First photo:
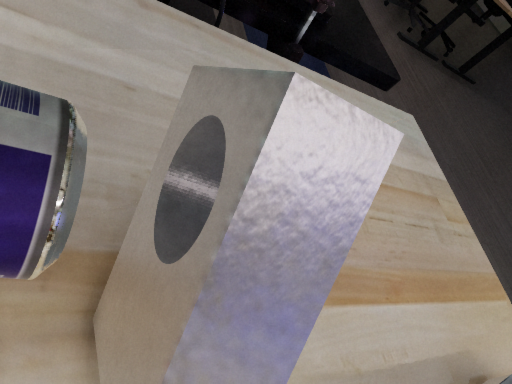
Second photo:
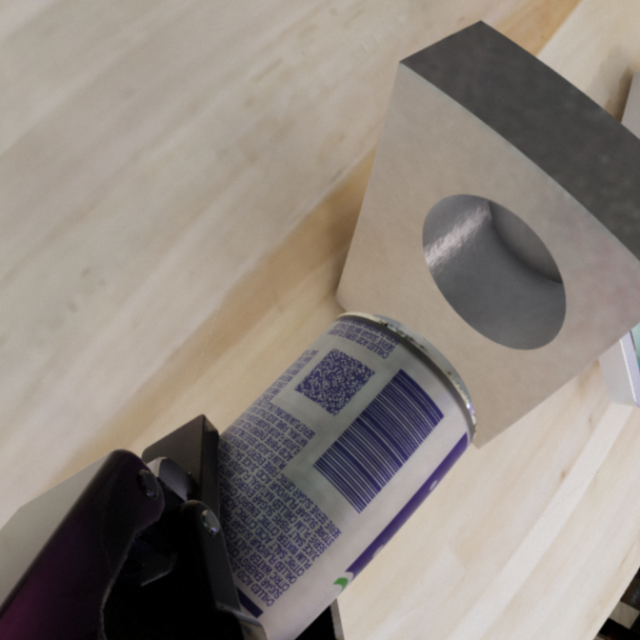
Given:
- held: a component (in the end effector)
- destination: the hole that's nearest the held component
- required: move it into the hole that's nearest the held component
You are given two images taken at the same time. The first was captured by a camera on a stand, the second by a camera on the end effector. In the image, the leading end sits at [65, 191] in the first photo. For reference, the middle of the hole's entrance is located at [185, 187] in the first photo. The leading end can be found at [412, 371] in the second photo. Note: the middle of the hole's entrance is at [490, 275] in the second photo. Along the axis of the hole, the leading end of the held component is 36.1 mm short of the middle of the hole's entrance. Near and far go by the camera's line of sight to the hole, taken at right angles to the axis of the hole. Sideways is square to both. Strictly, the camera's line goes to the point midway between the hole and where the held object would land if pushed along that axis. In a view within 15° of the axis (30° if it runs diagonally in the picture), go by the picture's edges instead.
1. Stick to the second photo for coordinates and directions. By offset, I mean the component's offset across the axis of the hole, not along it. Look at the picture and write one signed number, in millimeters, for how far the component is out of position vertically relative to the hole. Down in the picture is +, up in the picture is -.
+5 mm

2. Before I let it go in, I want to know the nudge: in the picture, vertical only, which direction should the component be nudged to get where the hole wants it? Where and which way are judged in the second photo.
Up

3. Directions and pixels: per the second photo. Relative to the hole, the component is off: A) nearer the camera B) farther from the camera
B

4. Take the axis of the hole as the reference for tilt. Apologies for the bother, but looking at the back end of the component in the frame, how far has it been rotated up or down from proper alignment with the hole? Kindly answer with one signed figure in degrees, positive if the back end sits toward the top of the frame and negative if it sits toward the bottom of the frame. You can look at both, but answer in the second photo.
-6°

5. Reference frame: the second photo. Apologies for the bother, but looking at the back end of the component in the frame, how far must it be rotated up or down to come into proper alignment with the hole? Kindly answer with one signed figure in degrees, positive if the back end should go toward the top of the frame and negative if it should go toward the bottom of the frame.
+6°

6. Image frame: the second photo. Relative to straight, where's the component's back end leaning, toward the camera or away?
It's leaning away from the camera.

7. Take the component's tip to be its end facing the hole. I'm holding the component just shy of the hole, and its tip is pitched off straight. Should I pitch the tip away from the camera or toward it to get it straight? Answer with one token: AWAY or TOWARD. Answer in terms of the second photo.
AWAY
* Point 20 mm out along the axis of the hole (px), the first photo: [130, 169]
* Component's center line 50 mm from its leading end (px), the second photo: [294, 498]
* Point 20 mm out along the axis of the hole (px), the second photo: [451, 312]
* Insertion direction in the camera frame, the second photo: [0.79, -0.58, 0.19]
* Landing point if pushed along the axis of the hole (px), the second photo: [484, 303]
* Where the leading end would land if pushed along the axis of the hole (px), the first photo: [175, 222]

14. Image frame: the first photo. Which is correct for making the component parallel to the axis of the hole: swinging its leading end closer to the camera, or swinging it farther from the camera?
Closer
